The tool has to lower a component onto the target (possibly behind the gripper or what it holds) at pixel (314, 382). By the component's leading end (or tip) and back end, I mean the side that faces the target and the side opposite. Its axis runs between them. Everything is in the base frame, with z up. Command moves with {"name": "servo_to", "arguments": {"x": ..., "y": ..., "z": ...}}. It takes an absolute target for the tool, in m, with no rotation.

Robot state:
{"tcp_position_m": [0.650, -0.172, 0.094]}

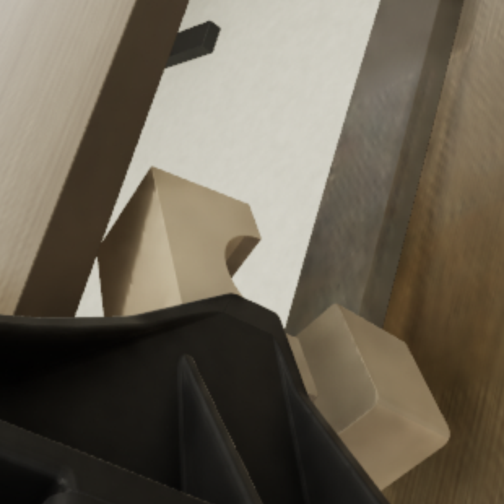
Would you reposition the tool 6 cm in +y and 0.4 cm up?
{"name": "servo_to", "arguments": {"x": 0.650, "y": -0.112, "z": 0.098}}
